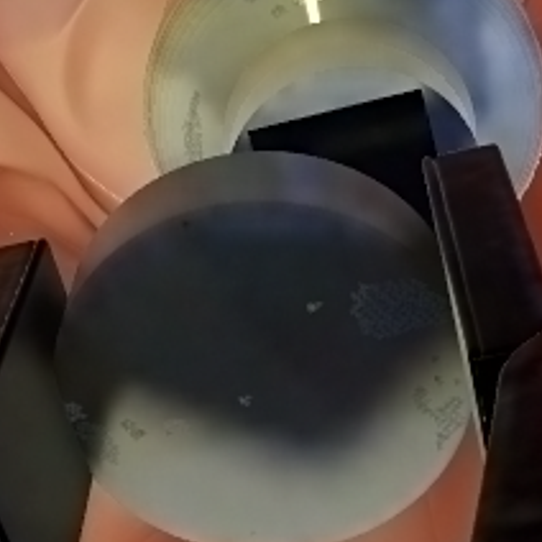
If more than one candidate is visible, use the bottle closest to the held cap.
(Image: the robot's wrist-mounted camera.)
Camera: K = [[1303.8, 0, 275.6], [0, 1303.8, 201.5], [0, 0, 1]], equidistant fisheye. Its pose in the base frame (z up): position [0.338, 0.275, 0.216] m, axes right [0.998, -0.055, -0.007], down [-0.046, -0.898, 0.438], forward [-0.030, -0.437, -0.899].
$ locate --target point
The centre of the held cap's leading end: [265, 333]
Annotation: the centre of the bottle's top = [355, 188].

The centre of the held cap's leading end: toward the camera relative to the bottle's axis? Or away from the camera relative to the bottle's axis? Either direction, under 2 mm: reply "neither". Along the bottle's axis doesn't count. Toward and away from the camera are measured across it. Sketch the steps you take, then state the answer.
Leading end at [265, 333], bottle at [355, 188]
Gap along the axis ≈ 30.5 mm
Pushed straight on, it lands at [268, 199]
Its miss has a component of 7.3 px away from the camera
Scale that way ≈ 7.52 px/mm
Offset = 7.3 / 7.52 = 1.0 mm
Answer: neither
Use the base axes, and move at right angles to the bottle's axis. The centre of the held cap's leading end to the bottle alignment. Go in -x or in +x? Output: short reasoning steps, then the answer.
Move right ≈ 10.4 mm, along [1.00, -0.01, 0.00]
Move away from the camera ≈ -1.0 mm, along [-0.01, -1.00, 0.00]
x: 10.4 × 1.0 + -1.0 × -0.01 = 10.4 mm
Answer: +x
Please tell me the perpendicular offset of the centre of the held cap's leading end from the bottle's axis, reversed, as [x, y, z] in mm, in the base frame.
[10.4, 0.9, 0.0]
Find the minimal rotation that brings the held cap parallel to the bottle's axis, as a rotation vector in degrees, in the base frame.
[0, 0, 0]
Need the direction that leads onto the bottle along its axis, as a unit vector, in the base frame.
[0.00, 0.00, -1.00]
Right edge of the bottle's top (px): [485, 183]
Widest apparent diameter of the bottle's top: 261 px
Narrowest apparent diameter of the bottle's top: 232 px
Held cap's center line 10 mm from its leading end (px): [263, 389]
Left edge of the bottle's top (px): [224, 193]
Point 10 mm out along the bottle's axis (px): [359, 226]
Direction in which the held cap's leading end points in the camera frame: [0.00, -0.43, 0.90]
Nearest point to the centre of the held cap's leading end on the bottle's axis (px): [369, 320]
